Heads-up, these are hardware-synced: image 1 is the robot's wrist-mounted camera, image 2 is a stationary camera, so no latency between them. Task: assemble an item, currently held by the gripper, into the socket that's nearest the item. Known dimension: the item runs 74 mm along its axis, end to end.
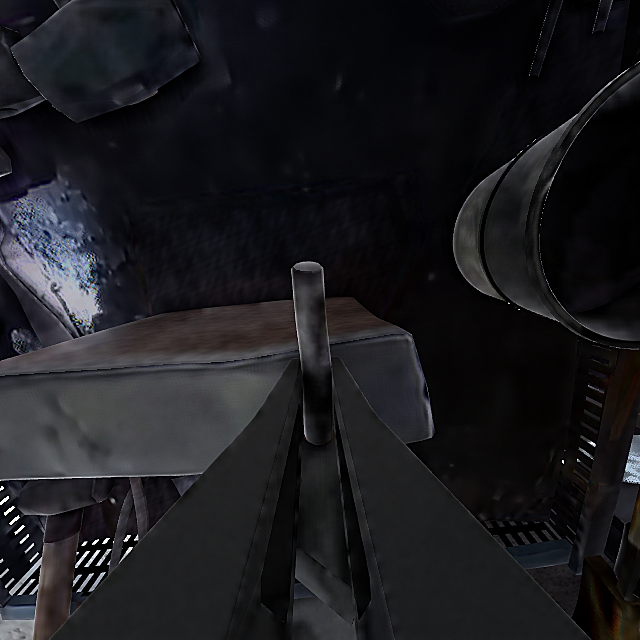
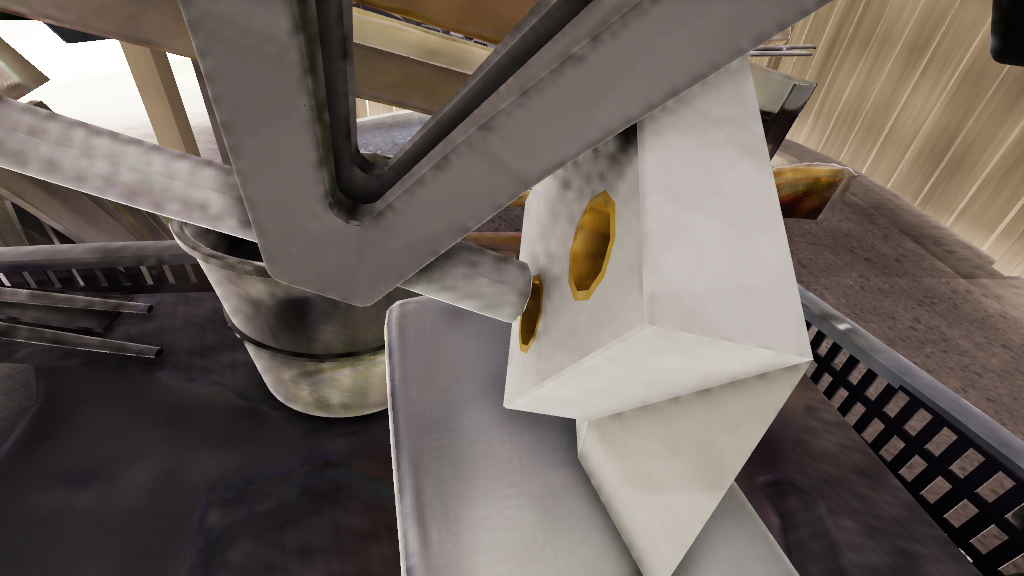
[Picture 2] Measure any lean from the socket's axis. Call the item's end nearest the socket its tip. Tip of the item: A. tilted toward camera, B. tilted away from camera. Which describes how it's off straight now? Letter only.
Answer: B

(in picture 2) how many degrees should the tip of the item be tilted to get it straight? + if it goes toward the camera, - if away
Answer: +9°

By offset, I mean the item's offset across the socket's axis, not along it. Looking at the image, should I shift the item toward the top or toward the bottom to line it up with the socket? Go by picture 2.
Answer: Shift it toward the bottom of the image.

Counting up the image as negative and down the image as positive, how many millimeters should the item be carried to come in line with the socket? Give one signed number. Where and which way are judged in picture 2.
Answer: +3.0 mm

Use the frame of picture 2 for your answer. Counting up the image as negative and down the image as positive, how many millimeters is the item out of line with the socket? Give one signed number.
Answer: -3.0 mm

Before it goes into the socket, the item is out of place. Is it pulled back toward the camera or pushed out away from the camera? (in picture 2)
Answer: Pulled back

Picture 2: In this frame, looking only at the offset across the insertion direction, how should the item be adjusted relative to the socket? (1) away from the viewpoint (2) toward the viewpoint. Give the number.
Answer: 1

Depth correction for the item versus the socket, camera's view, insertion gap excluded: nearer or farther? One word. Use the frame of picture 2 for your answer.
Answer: farther

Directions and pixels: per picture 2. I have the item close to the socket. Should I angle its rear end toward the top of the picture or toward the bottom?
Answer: Bottom

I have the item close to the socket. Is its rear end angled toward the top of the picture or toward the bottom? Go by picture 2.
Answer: Top

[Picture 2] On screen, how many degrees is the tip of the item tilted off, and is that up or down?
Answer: 5°, down
